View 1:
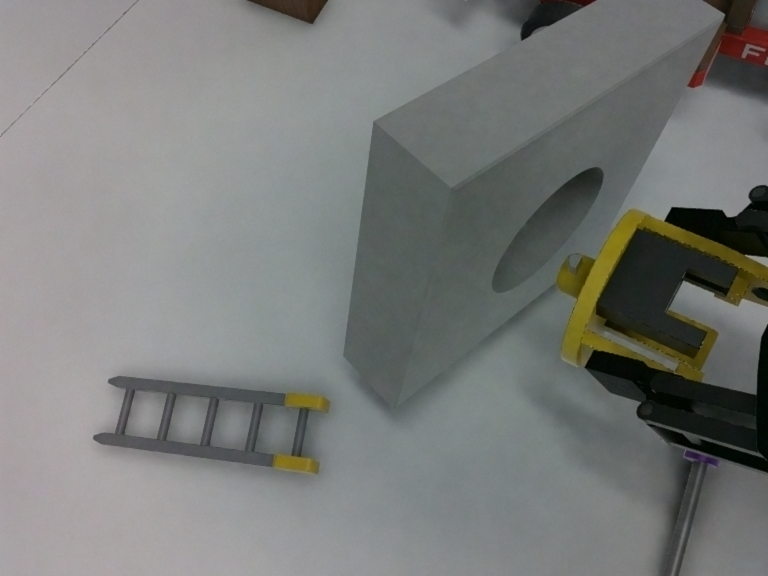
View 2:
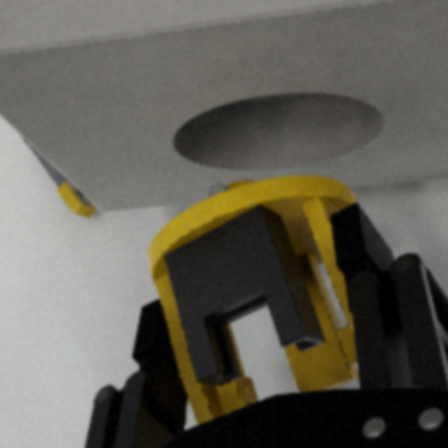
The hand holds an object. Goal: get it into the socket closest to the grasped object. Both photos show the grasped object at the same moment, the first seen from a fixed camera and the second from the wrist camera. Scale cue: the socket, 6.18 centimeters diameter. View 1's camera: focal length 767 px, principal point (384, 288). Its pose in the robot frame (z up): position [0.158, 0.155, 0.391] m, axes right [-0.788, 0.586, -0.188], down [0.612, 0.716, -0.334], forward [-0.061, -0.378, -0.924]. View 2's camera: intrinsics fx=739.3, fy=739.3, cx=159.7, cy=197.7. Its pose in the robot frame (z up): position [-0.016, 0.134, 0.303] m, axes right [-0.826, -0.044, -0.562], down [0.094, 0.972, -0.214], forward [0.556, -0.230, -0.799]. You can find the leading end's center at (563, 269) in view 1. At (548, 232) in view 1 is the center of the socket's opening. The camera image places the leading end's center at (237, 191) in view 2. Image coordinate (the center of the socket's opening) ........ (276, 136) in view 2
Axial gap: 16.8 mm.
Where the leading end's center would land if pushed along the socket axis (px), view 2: (232, 136)
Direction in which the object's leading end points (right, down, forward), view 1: [-0.82, -0.41, 0.39]
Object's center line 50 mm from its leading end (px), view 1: (696, 328)
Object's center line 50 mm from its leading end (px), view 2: (291, 355)
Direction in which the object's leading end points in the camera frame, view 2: [-0.23, -0.85, 0.47]
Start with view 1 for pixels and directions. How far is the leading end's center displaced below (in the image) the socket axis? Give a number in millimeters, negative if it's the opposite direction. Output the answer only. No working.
+6.9
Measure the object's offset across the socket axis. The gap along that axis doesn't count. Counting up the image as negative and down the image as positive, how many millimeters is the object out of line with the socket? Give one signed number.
+6.9 mm
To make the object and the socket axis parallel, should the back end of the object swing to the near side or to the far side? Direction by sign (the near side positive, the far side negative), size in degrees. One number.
+1
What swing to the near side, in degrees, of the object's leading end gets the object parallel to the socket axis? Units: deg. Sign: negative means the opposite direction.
-1
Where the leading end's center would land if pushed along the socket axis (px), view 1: (529, 241)
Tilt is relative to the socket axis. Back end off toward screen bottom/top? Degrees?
Toward screen top, 16°
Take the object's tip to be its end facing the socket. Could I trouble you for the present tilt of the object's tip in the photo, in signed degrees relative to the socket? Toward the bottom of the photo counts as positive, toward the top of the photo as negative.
+16°
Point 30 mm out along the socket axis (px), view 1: (608, 282)
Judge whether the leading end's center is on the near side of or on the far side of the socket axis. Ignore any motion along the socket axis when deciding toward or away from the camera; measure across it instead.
Near side
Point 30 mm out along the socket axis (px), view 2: (285, 234)
